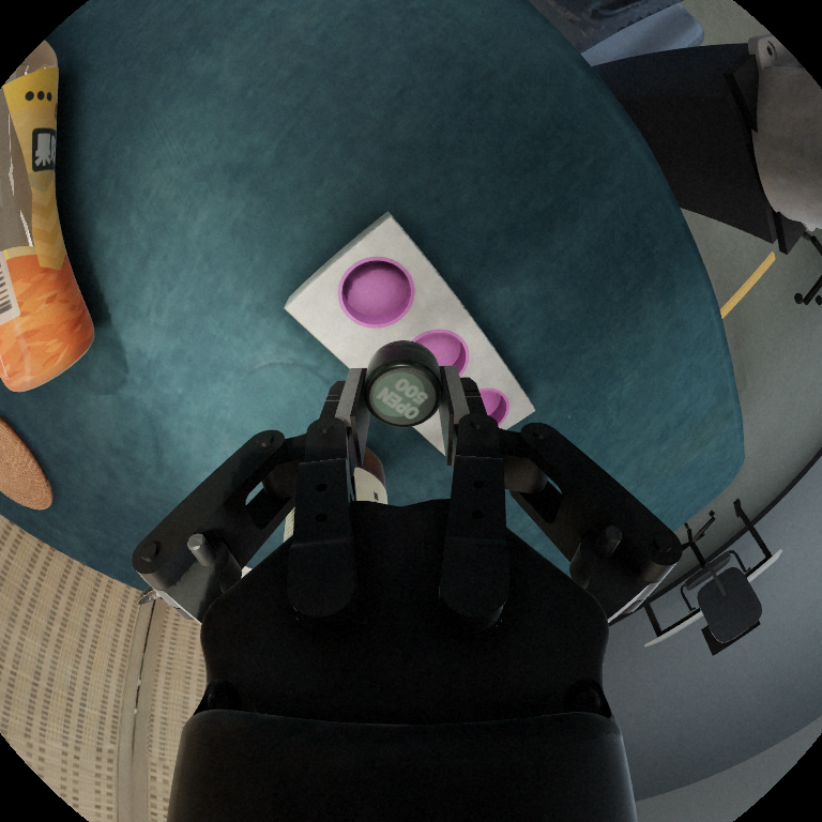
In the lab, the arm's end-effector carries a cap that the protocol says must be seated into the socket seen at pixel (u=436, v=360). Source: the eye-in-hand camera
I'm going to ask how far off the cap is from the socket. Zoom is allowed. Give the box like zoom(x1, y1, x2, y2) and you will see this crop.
zoom(260, 180, 520, 440)
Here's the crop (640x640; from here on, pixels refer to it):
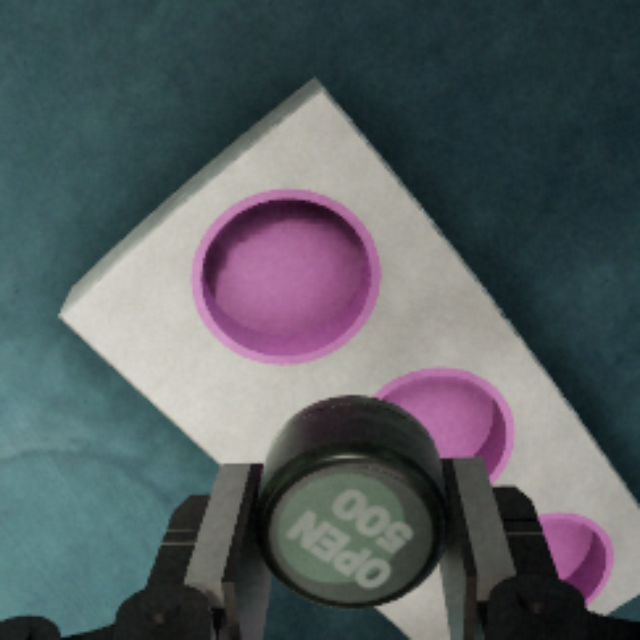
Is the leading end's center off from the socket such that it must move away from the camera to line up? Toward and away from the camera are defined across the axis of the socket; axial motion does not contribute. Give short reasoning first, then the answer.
Leading end at (353, 475), socket at (433, 443)
Gap along the axis ≈ 37.7 mm
Pushed straight in, it lands at (331, 377)
Its miss has a component of 93.2 px towards the camera
Scale that way ≈ 4.15 px/mm
Offset = 93.2 / 4.15 = 22.5 mm
Answer: Yes
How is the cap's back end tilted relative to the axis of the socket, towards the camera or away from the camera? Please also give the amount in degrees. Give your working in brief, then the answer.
If it were straight, the cap would be seen about 33° from end-on
It's seen about 29° from end-on
Its back end leans 33 - 29 = 4° towards the camera, so its leading end points away from the camera
Answer: Towards, 4 degrees
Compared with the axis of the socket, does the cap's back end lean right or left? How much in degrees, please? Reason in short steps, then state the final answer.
Leading end at (353, 475)
10 mm back along its center line: (352, 506)
If it were straight, that would be at (360, 508)
The difference has a component of 6.6 px left
At about 6.34 px/mm, that's 6.6 / 6.34 = 1.0 mm
Its back end leans asin(1.0 / 10) = 6° that way, so its leading end points right
Answer: Left, 6 degrees
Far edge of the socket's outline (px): (449, 502)
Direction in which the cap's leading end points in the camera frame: [-0.01, -0.58, 0.82]
